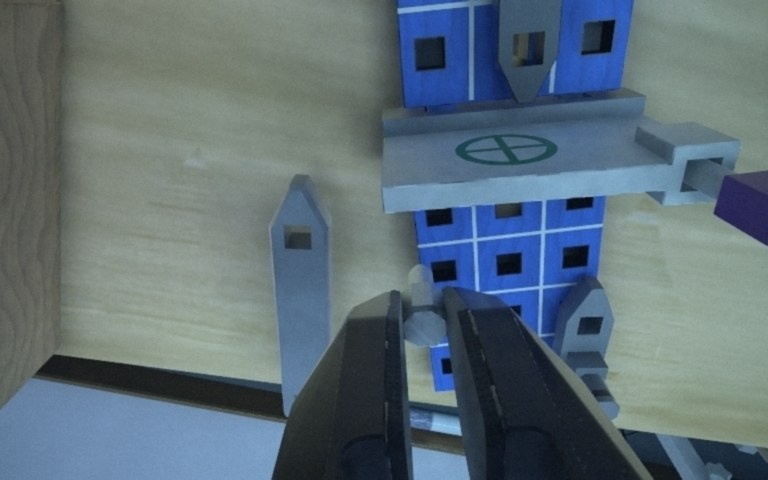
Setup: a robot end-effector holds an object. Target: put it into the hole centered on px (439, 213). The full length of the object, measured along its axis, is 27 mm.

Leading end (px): (420,270)
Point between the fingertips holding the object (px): (421,297)
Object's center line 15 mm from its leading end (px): (422,299)
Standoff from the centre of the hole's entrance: 26 mm
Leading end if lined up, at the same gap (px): (448,255)
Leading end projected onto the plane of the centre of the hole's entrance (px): (415,227)
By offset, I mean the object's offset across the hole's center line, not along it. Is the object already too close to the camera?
No
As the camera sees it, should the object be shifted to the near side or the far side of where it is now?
the near side
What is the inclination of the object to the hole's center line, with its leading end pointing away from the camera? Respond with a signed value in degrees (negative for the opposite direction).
5
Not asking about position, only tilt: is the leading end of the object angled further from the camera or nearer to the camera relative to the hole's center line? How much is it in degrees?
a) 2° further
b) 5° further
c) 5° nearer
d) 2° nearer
b
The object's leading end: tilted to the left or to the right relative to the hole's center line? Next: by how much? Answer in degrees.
0°
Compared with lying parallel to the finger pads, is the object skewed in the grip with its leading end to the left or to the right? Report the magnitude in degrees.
Right, 2°
